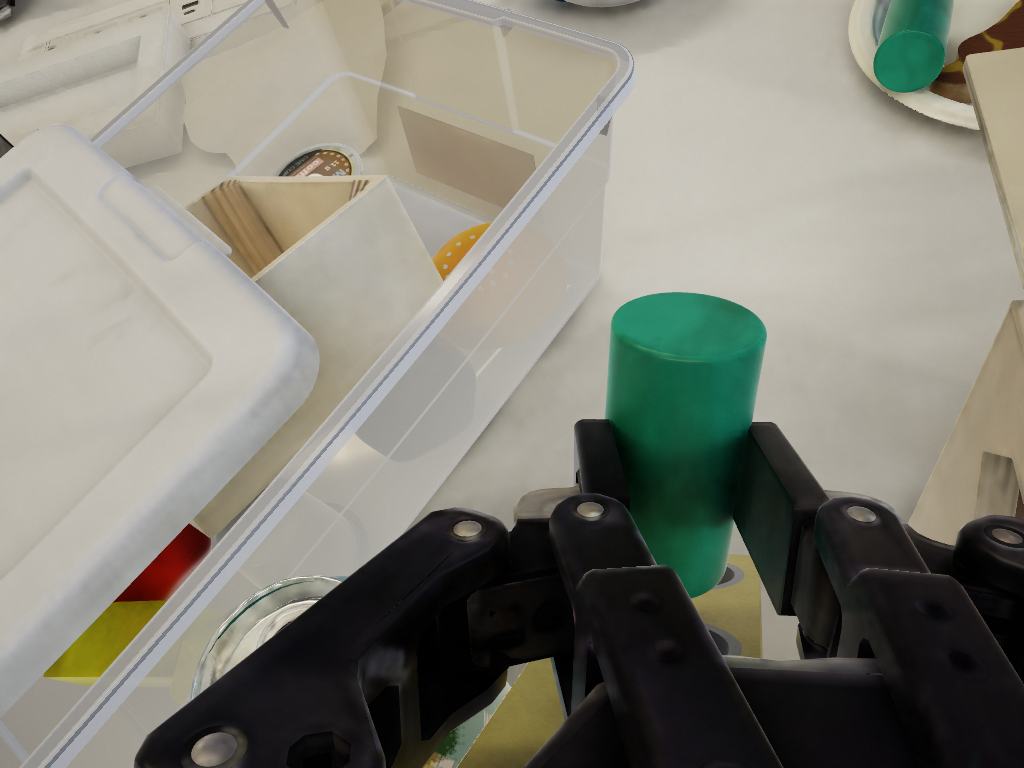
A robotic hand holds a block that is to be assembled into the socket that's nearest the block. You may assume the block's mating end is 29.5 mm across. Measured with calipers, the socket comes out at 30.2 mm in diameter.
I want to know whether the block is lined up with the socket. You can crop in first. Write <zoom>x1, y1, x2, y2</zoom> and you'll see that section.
<zoom>480, 230, 950, 700</zoom>
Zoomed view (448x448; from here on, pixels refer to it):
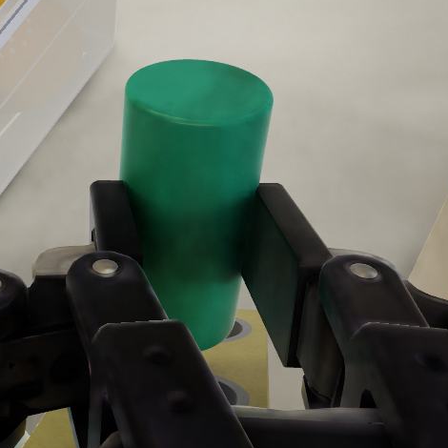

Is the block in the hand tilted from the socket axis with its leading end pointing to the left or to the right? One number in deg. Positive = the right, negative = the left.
-6

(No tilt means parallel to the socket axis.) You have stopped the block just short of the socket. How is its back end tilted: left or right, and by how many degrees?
Right, 6°

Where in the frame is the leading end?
[172, 310]

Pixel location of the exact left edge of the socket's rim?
[106, 392]

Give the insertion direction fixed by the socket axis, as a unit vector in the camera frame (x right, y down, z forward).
[0.03, 1.00, 0.05]

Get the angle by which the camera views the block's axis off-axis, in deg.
48 degrees

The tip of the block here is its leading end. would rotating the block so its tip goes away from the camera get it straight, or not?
no

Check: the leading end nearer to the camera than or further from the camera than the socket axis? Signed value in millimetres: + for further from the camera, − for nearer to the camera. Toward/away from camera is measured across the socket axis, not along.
+5.3

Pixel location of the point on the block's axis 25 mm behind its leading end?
[181, 226]

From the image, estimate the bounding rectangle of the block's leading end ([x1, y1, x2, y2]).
[110, 271, 234, 355]

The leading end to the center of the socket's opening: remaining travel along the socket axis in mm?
18.5 mm

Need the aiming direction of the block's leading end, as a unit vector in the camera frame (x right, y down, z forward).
[0.01, 0.86, 0.51]

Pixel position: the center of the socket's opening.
[171, 394]
